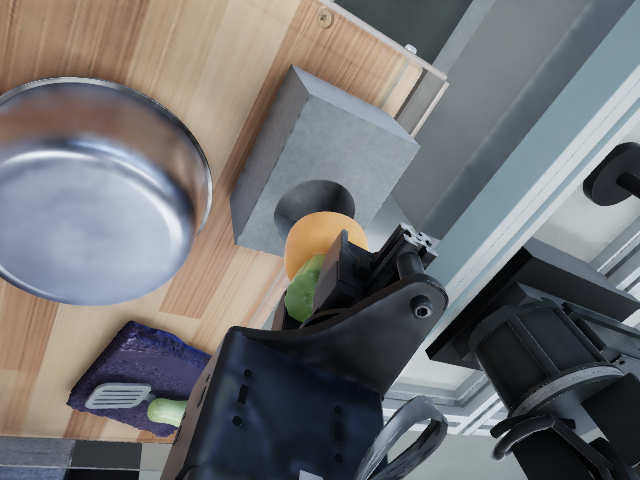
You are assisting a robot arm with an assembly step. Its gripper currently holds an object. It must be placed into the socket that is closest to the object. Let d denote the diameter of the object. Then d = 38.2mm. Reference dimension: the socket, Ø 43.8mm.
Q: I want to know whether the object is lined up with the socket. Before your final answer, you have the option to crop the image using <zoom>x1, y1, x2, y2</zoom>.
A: <zoom>230, 130, 400, 300</zoom>
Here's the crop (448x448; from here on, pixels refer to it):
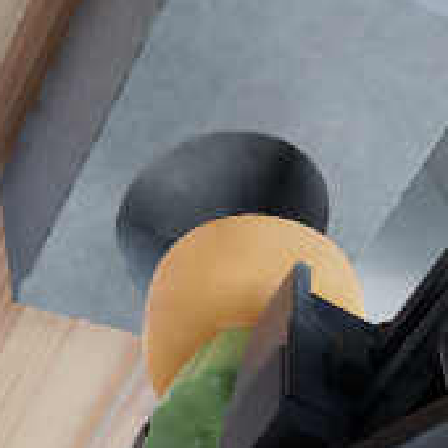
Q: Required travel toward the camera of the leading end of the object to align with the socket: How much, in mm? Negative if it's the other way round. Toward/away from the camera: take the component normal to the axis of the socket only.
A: -2
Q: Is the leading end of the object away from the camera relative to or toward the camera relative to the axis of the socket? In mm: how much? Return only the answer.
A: toward, 2 mm
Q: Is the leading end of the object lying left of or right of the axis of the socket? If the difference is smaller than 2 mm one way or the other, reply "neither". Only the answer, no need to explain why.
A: neither
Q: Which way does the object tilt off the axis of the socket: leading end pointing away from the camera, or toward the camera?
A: away
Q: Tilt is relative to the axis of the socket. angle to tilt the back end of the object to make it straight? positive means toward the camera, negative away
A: -10.5°
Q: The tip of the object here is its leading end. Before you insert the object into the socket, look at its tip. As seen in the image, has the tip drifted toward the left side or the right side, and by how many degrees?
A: The right side, 11.2 degrees
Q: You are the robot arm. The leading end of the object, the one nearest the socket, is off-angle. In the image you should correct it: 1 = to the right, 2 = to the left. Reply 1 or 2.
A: 2
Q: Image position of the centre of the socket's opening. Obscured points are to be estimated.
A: (224, 226)
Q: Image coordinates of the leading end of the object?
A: (254, 303)
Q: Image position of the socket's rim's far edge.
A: (255, 303)
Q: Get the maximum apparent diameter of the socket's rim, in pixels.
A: 219 px
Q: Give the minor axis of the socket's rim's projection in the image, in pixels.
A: 176 px
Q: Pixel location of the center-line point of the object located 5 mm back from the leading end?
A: (254, 318)
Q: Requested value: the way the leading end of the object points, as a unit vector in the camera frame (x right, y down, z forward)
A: [0.01, -0.52, 0.85]
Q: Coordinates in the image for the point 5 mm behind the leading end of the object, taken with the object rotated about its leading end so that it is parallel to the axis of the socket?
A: (261, 320)
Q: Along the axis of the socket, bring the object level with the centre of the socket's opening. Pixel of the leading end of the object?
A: (220, 217)
